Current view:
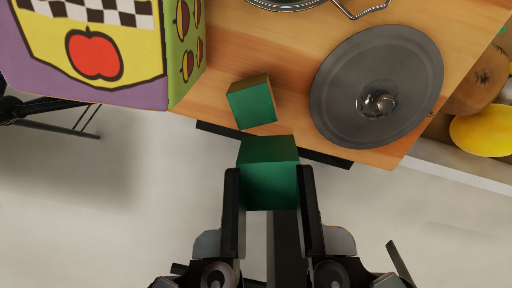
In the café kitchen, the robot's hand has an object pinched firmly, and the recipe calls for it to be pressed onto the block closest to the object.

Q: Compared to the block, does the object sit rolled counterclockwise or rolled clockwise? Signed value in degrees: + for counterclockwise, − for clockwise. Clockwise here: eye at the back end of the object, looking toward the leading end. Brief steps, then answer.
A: Across its leading end, its midline runs from (244, 158) to (294, 156)
Matched to the block, that would run from (245, 162) to (293, 151)
So it's rolled about 12° clockwise
Final answer: -12
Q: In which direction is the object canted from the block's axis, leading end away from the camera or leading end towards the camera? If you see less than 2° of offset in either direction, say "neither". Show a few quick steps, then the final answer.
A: If it were straight, the object would be seen about 34° from end-on
It's seen about 30° from end-on
Its back end leans 34 - 30 = 4° towards the camera, so its leading end points away from the camera
Final answer: away
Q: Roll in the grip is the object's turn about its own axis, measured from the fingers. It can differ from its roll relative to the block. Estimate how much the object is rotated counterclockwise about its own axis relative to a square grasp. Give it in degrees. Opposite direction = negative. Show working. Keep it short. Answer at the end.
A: Across its leading end, its midline runs from (244, 158) to (294, 156)
Square in the fingers, that would run from (244, 158) to (294, 156)
So it's rolled about 0°
Final answer: 0
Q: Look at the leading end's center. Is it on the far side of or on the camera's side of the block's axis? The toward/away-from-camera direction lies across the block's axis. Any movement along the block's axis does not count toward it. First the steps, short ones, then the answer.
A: Leading end at (269, 157), block at (252, 108)
Gap along the axis ≈ 34.9 mm
Pushed straight on, it lands at (269, 130)
Its miss has a component of 21.7 px away from the camera
Scale that way ≈ 1.29 px/mm
Offset = 21.7 / 1.29 = 16.8 mm
Final answer: far side
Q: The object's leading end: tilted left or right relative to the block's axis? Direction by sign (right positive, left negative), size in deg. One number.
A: +1
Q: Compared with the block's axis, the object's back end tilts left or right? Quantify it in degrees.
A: left, 1°
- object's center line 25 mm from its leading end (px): (269, 182)
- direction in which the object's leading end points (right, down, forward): [0.05, -0.45, 0.89]
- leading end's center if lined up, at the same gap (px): (248, 130)
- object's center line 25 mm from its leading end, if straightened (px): (269, 185)
